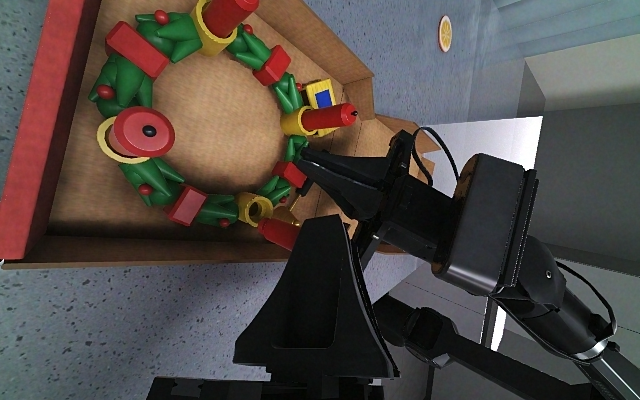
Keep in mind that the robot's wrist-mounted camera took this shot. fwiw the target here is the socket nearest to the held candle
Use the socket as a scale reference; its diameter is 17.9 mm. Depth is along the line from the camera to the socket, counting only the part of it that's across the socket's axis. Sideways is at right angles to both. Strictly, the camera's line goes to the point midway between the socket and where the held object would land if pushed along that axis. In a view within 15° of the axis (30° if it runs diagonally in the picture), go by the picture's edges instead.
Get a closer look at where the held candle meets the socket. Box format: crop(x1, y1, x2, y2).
crop(240, 180, 340, 280)
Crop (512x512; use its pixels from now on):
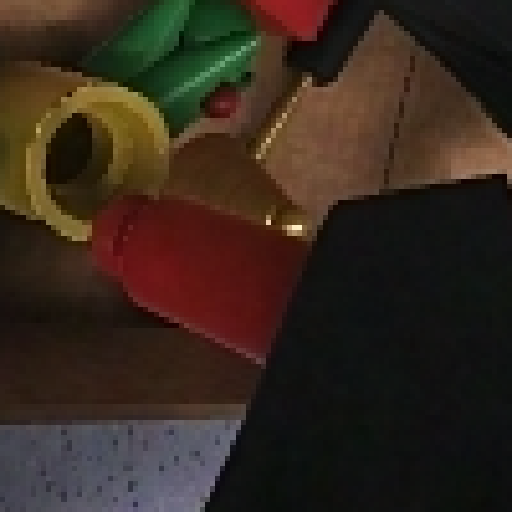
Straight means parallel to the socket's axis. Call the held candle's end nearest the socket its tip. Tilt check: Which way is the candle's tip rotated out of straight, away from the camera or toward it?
The tip is rotated 8.8° toward the camera.
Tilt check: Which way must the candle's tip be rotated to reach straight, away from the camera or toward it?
The tip must be rotated 8.8° away from the camera.
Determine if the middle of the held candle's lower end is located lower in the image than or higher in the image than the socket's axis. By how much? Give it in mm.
8.2 mm lower
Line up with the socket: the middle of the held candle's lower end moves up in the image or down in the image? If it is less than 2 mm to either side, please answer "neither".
Up
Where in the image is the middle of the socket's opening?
(102, 162)
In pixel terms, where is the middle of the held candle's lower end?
(121, 231)
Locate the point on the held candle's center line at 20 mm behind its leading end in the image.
(216, 271)
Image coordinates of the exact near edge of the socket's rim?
(50, 140)
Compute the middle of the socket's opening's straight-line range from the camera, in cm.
18.2 cm
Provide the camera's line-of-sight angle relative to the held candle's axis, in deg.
41.9
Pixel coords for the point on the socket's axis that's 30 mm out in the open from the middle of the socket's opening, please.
(215, 204)
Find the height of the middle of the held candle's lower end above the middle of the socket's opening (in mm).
12.6
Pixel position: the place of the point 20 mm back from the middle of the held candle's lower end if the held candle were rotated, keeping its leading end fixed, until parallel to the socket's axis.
(199, 266)
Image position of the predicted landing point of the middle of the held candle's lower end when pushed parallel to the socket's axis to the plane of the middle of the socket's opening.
(78, 212)
